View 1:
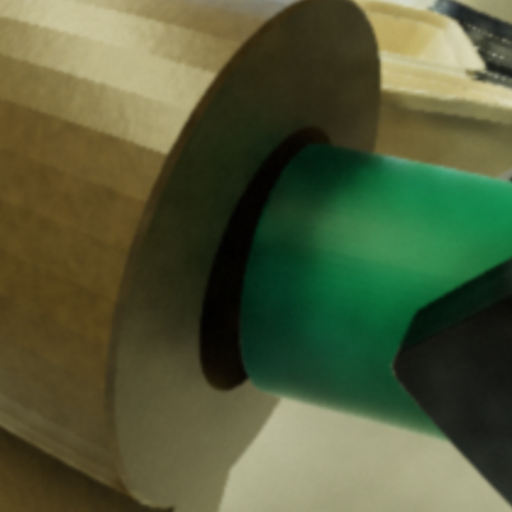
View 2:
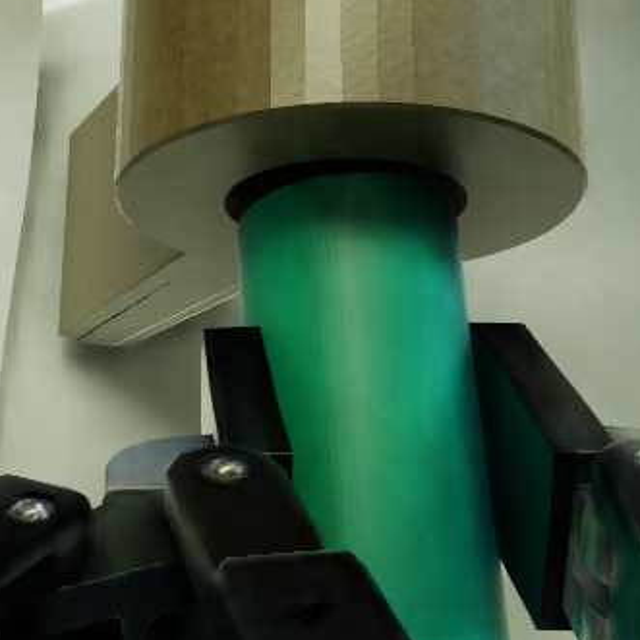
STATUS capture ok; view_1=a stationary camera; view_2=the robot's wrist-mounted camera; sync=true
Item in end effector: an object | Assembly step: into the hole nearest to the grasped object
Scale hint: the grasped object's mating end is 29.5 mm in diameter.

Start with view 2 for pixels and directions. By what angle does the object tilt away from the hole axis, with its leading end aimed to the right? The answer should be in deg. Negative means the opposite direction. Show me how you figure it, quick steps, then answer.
Leading end at (344,222)
30 mm back along its center line: (365,435)
If it were straight, that would be at (346,442)
The difference has a component of 18.9 px to the right
At about 8.0 px/mm, that's 18.9 / 8.0 = 2.4 mm
Its back end leans asin(2.4 / 30) = 5° that way, so its leading end points to the left
=> -5

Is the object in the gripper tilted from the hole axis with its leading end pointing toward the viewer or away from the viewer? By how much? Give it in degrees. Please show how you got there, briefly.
If it were straight, the object would be seen about 70° from end-on
It's seen about 64° from end-on
Its back end leans 70 - 64 = 6° toward the viewer, so its leading end points away from the viewer
=> Away, 6°

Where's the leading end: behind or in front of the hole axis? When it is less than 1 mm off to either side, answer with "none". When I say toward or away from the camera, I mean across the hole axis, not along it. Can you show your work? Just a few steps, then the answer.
View 2: leading end at (344,222), hole at (344,204)
View 1: leading end at (293,268), hole at (273,260)
Let g be the gap along the axis, d the offset away from view 2's camera, and s the offset to the right in view 2
s ≈ 0.0 mm
In view 2 it looks 2.4 mm out along the axis: 0.93 g + 0.36 d = 2.4
In view 1 it looks 0.0 mm across the axis (down is positive): 0.73 d - 0.69 s = 0.0
Solving: g = 2.6 mm, d = 0.0 mm
=> none
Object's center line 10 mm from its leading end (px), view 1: (375,287)
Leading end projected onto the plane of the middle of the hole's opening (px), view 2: (344,204)
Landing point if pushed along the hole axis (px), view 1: (273,260)

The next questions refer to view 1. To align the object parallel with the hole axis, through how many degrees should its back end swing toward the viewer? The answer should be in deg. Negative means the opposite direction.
-1
